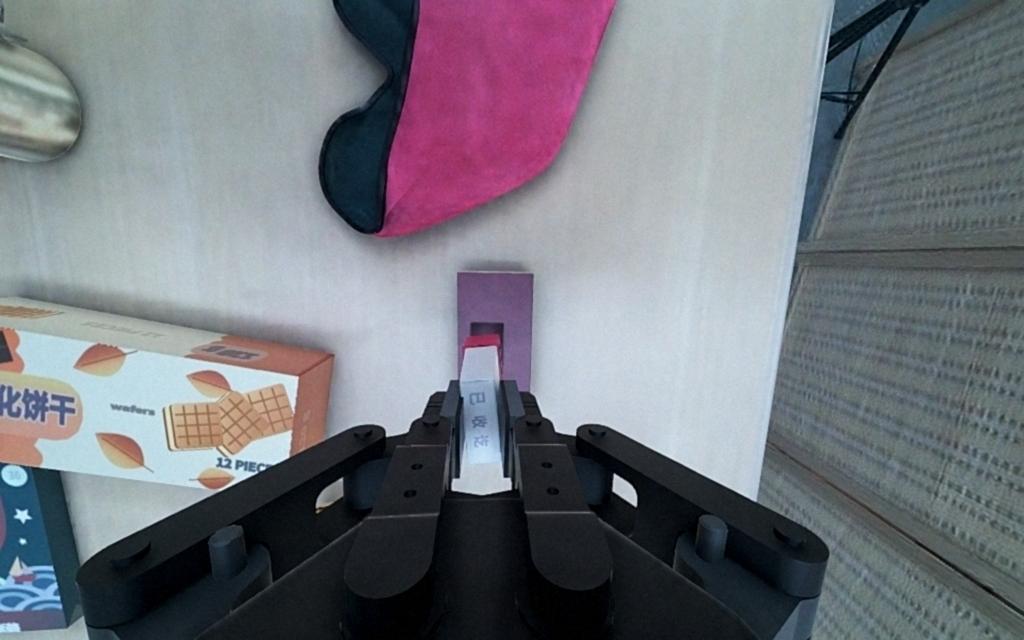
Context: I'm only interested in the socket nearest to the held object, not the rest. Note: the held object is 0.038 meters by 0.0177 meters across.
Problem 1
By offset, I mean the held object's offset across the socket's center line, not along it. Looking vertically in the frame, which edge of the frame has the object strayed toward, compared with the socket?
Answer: The top edge
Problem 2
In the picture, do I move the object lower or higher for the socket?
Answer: Move it lower in the picture.
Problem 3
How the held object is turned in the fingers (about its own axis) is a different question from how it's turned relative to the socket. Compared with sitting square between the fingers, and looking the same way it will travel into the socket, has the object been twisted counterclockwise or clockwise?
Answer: counterclockwise
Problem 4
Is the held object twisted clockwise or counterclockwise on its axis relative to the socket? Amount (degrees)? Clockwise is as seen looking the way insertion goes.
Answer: counterclockwise, 6°
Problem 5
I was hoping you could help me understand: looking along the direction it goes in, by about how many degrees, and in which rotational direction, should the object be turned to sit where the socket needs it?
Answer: 6° clockwise
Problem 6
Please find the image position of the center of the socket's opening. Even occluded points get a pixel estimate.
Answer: (486, 353)
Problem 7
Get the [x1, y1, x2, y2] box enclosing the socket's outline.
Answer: [469, 322, 504, 383]
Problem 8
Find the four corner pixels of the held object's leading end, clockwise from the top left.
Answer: (465, 336), (499, 333), (504, 401), (472, 404)
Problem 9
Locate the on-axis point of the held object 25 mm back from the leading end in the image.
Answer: (484, 385)
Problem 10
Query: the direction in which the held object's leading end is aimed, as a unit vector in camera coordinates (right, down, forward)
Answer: [-0.04, -0.17, 0.99]
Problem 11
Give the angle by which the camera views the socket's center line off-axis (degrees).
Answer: 15°
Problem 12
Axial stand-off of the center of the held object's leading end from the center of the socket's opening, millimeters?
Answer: Hard to tell from nearly end-on: roughly 48 to 75 mm. A look from the side would settle it.
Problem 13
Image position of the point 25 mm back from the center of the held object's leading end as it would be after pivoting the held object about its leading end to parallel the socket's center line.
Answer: (484, 386)
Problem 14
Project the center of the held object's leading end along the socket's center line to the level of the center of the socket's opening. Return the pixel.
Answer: (486, 343)
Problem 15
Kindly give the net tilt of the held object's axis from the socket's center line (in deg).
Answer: 1°
